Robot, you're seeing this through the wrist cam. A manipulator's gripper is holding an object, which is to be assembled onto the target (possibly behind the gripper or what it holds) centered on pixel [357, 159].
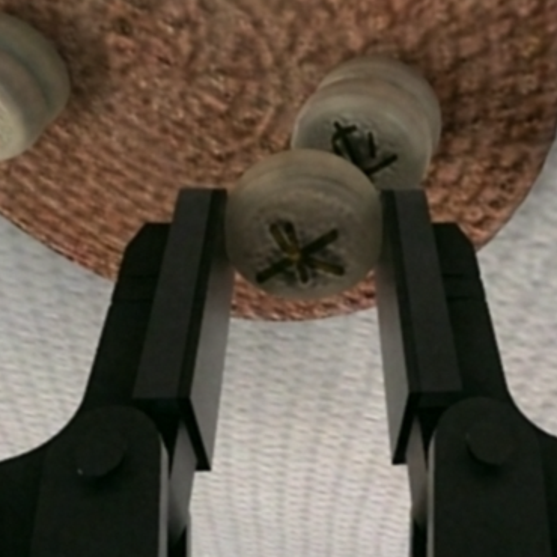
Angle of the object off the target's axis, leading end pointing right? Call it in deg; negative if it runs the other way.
-10
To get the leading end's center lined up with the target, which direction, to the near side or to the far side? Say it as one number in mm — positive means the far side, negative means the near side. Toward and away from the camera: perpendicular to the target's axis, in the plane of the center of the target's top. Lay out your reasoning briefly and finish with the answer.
Leading end at [305, 213], target at [357, 159]
Gap along the axis ≈ 14.2 mm
Pushed straight on, it lands at [323, 163]
Its miss has a component of 14.3 px to the far side
Scale that way ≈ 4.2 px/mm
Offset = 14.3 / 4.2 = 3.4 mm
Answer: -3.4
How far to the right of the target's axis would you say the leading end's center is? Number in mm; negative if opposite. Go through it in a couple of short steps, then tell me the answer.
Leading end at [305, 213], target at [357, 159]
Gap along the axis ≈ 14.2 mm
Pushed straight on, it lands at [323, 163]
Its miss has a component of 30.5 px left
Scale that way ≈ 5.4 px/mm
Offset = 30.5 / 5.4 = 5.6 mm
Answer: -5.6
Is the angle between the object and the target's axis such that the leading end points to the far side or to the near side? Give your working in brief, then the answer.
Leading end at [305, 213]
10 mm back along its center line: [304, 246]
If it were straight, that would be at [289, 254]
The difference has a component of 9.6 px to the near side
At about 4.29 px/mm, that's 9.6 / 4.29 = 2.2 mm
Its rear end leans asin(2.2 / 10) = 13° that way, so its leading end points to the far side
Answer: far side
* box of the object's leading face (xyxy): [228, 145, 379, 273]
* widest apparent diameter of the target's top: 138 px
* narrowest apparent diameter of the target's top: 108 px
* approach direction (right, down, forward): [0.17, -0.65, 0.74]
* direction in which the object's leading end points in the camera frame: [-0.07, -0.52, 0.85]
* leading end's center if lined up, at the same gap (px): [341, 210]
